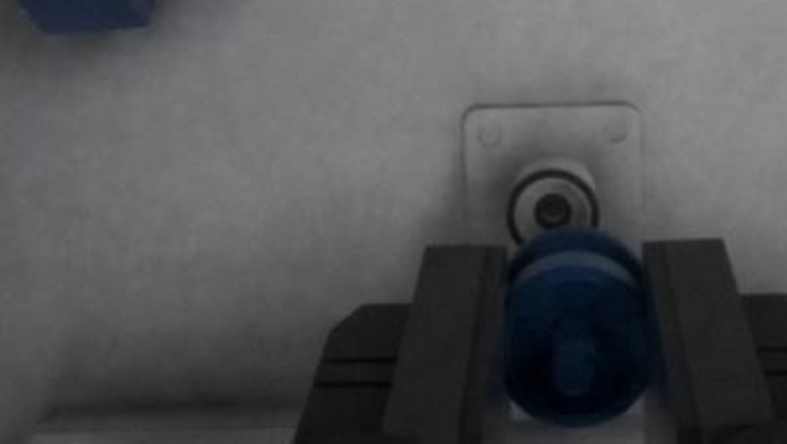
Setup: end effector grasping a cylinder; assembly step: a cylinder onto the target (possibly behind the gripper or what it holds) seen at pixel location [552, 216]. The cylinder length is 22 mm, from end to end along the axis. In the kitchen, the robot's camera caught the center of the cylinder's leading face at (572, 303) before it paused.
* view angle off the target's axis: 7.1°
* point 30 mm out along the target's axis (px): (549, 267)
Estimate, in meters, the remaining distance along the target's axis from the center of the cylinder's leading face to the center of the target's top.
Unclear when looking along the axis: roughly 0.000 to 0.013 m. A look from the side would settle it.
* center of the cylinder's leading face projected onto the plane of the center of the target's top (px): (572, 301)
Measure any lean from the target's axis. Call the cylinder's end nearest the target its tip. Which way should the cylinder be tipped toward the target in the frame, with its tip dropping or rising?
dropping
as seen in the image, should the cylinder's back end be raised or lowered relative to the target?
it should be raised.
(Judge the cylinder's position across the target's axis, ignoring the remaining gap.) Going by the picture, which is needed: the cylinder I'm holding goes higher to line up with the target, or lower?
higher
